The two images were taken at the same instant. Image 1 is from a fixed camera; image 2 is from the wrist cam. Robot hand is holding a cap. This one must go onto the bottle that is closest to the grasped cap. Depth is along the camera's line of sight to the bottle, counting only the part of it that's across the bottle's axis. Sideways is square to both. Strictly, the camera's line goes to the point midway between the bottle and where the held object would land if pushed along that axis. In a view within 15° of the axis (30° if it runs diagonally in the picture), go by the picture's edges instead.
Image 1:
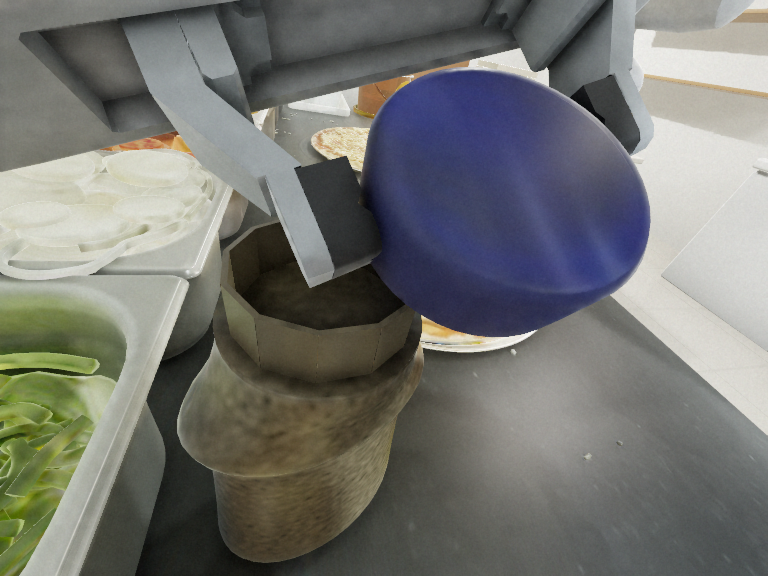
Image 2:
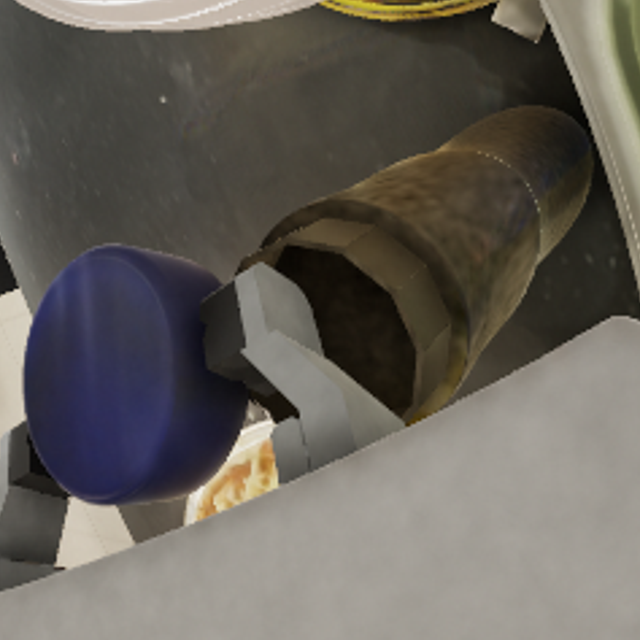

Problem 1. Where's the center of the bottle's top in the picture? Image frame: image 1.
(328, 261)

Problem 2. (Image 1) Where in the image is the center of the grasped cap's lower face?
(473, 223)

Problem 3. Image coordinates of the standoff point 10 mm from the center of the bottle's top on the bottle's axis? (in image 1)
(331, 226)

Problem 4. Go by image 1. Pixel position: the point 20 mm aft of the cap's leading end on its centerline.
(518, 161)

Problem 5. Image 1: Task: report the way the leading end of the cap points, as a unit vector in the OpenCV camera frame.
[-0.16, 0.39, 0.91]

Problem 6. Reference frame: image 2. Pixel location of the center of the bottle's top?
(314, 352)

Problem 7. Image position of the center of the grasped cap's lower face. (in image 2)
(156, 378)

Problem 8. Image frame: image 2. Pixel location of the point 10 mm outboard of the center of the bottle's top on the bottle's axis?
(289, 372)

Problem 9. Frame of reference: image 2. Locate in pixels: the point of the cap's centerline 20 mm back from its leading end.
(88, 373)

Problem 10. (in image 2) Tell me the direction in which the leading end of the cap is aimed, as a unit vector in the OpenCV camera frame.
[0.71, 0.13, 0.69]

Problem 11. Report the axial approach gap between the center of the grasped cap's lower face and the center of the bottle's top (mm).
16 mm

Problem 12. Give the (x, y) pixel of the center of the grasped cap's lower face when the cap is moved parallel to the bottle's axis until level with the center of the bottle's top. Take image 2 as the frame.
(199, 351)

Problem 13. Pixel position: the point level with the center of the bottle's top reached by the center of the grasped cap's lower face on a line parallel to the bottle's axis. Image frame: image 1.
(453, 274)

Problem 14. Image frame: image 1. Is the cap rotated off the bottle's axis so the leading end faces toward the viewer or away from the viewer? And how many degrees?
away, 27°

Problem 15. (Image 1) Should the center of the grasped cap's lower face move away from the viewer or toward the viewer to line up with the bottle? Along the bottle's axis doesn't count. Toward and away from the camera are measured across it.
toward

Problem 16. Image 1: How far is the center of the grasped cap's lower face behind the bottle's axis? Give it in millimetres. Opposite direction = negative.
7

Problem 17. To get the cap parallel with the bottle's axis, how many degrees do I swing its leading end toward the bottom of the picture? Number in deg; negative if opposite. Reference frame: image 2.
-24
